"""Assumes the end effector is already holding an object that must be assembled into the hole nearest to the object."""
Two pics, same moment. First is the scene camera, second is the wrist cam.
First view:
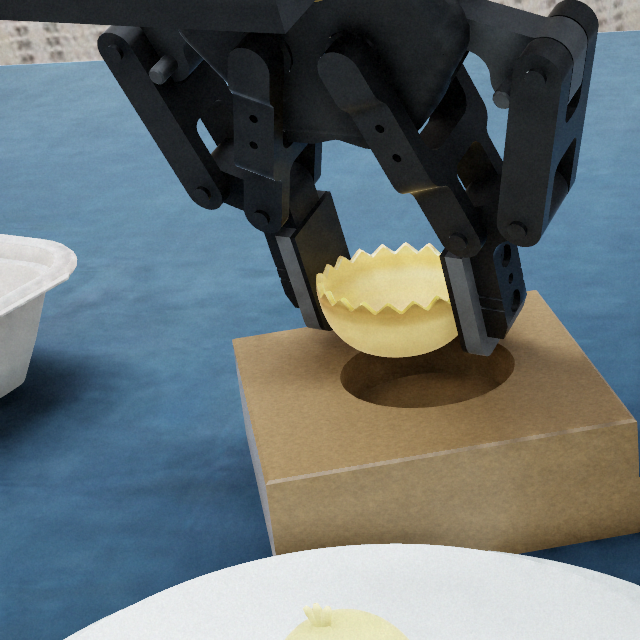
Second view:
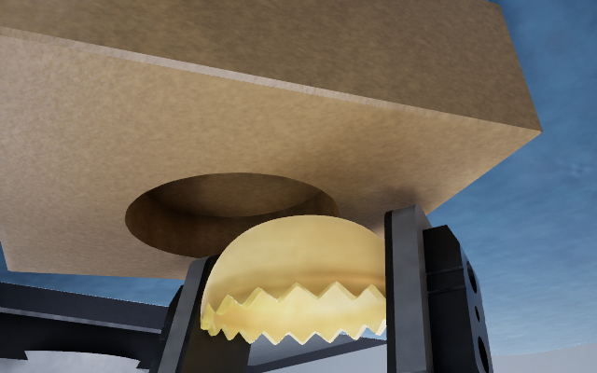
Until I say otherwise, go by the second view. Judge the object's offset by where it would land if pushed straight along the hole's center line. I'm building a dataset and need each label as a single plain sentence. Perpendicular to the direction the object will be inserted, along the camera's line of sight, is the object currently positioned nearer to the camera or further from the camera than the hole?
It is positioned further from the camera.
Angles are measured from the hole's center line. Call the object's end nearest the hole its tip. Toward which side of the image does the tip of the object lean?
Right
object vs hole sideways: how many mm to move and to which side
16.1 mm, left
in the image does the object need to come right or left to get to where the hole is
left
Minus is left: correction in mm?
-16.1 mm
